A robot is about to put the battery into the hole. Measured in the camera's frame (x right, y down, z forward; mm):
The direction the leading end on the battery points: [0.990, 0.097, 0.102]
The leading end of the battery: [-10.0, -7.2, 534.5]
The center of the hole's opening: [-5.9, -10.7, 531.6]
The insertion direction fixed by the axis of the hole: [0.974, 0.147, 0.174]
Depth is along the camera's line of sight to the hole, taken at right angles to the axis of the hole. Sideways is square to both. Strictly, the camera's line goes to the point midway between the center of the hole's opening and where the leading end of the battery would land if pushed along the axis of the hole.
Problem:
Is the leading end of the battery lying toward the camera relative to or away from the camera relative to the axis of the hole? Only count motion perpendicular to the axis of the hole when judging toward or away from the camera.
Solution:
away

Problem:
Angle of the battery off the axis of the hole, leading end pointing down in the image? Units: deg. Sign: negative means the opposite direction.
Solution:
-3

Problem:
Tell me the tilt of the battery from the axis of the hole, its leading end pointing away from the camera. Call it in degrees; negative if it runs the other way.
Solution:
-4

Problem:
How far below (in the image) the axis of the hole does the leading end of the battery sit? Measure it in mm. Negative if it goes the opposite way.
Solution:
4.1
